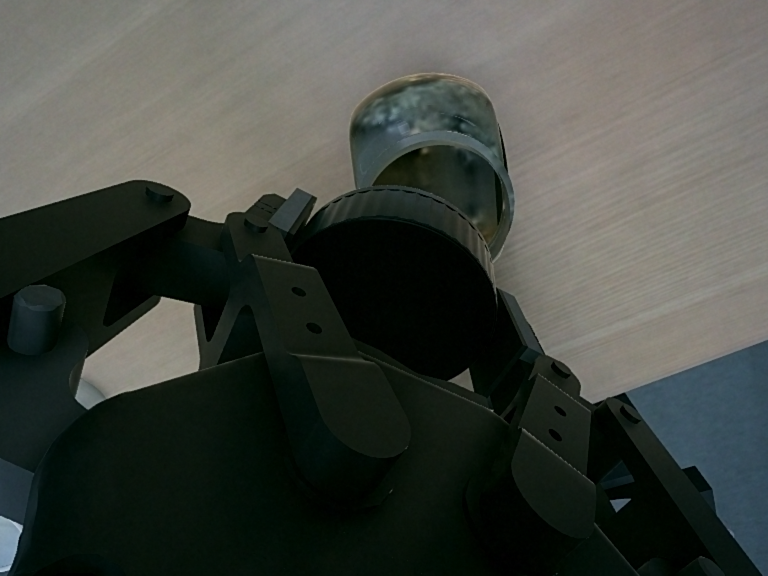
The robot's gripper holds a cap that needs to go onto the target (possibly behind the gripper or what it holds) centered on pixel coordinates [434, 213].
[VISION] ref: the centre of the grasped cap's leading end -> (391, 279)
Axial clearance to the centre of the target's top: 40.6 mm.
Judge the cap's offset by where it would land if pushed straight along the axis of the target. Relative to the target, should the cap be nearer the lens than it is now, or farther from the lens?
Nearer

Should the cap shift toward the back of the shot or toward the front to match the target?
Toward the front

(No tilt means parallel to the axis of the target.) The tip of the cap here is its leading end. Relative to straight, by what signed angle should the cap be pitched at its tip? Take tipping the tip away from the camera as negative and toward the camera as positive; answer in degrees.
-6°

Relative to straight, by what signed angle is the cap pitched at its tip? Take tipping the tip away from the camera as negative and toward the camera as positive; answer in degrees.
+6°

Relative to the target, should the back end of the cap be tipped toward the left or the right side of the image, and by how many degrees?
Toward the right side, 7 degrees

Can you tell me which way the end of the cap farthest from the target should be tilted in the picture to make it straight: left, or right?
Right

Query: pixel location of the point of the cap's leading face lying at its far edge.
(406, 352)

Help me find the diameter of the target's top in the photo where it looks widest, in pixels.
162 px

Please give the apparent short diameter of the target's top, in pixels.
151 px

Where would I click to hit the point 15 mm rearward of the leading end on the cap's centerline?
(386, 307)

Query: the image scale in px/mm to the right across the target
2.6

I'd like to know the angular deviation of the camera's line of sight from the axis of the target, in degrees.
20 deg

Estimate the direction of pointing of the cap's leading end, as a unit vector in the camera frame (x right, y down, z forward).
[0.10, -0.57, 0.82]

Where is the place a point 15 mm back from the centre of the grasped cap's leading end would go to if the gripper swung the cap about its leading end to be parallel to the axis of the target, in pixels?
(391, 302)

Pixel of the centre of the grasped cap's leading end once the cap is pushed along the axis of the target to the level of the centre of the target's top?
(390, 233)
